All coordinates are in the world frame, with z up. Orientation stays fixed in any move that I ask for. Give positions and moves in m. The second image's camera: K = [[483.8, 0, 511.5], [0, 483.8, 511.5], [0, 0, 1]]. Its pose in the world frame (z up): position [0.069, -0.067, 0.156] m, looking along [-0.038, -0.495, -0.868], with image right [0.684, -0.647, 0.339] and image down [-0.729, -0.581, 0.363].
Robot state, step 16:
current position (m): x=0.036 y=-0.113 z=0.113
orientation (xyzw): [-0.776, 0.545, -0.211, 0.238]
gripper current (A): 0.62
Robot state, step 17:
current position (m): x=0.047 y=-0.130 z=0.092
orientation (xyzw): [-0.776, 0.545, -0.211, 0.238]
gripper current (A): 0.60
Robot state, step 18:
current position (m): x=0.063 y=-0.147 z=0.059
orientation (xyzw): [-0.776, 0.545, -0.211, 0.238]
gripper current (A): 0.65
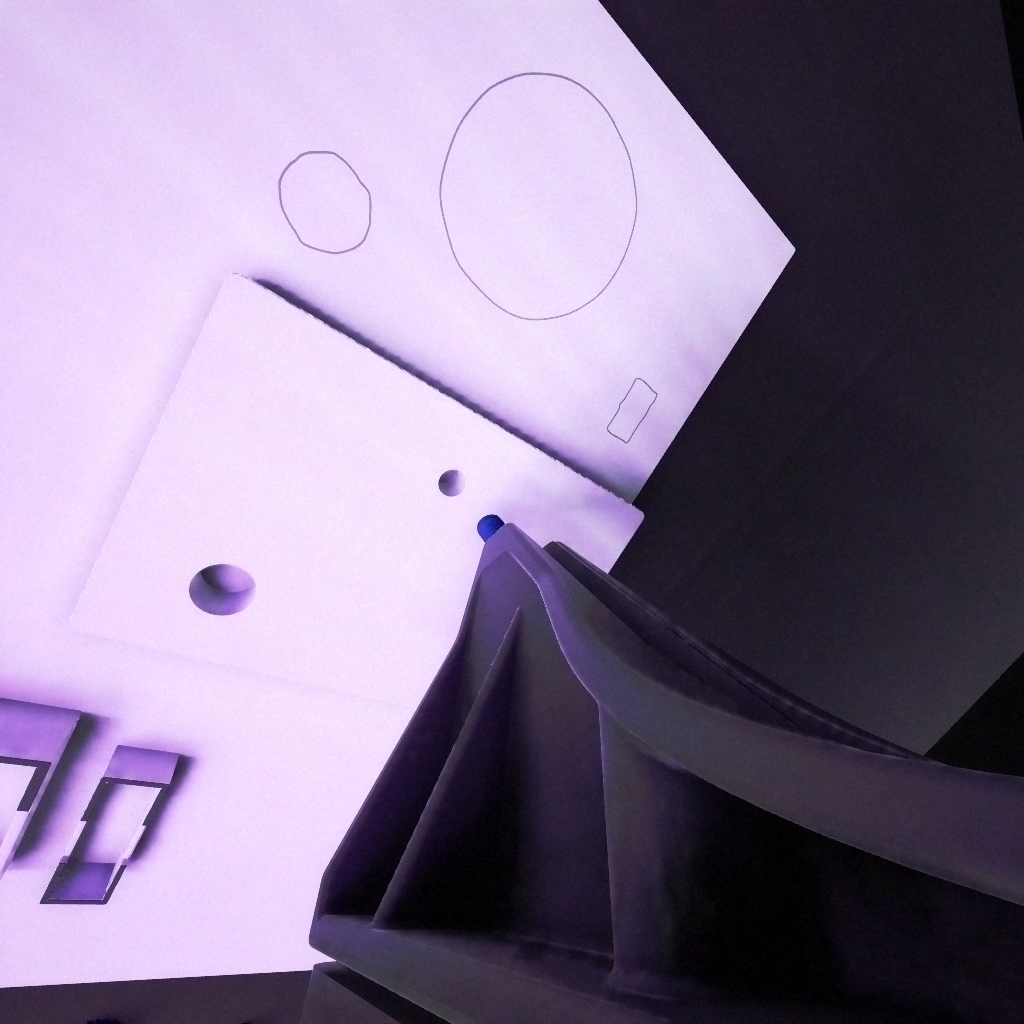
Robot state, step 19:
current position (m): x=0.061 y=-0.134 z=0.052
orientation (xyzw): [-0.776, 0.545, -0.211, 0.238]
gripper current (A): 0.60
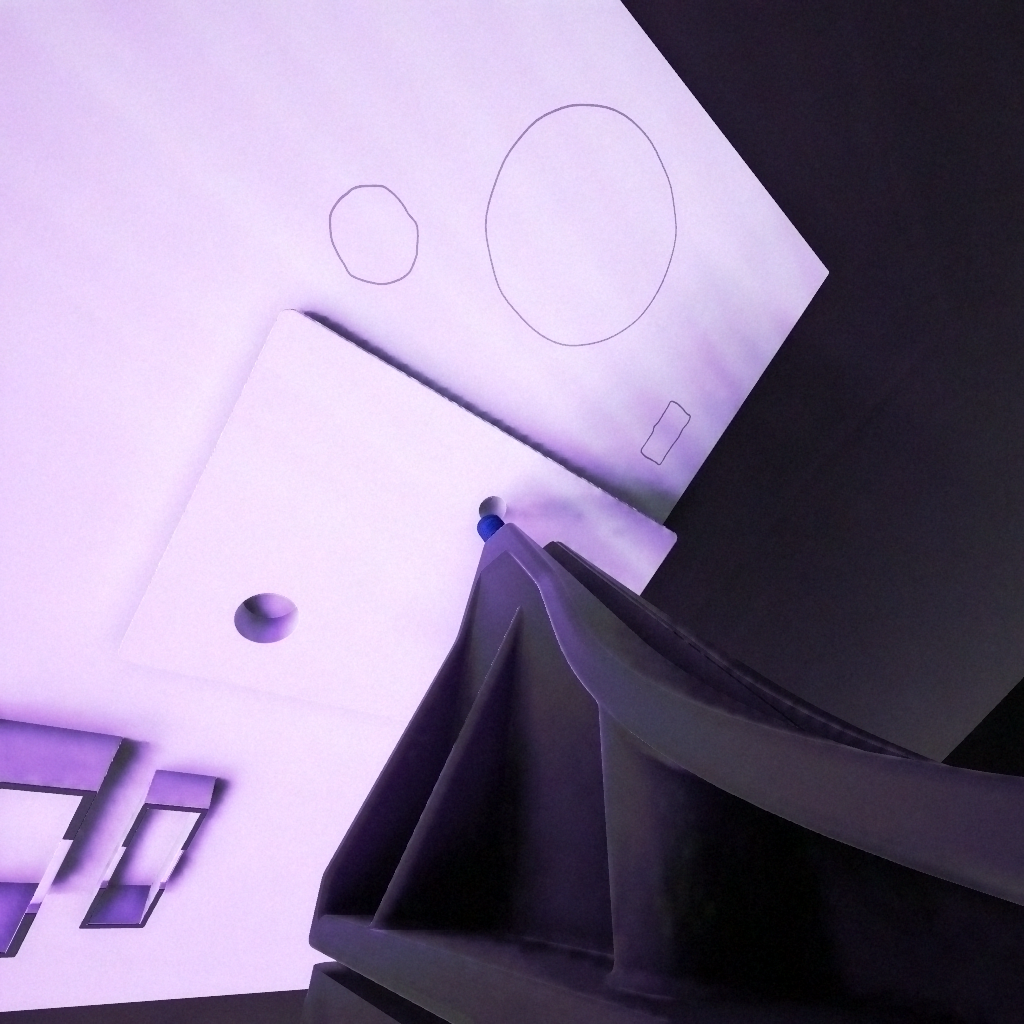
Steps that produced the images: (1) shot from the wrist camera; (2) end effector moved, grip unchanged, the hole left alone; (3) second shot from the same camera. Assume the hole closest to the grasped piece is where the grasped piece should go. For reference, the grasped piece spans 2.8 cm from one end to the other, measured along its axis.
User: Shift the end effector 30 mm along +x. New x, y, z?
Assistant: x=0.091 y=-0.134 z=0.052
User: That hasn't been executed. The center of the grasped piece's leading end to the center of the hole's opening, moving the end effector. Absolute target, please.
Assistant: x=0.065 y=-0.137 z=0.041
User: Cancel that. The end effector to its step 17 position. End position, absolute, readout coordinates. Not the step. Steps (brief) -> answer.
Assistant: Now at x=0.061 y=-0.134 z=0.052
Move by x=-0.014 y=0.004 z=0.040
x: 0.061 - 0.014 = 0.047
y: -0.134 + 0.004 = -0.130
z: 0.052 + 0.040 = 0.092
=> x=0.047 y=-0.130 z=0.092
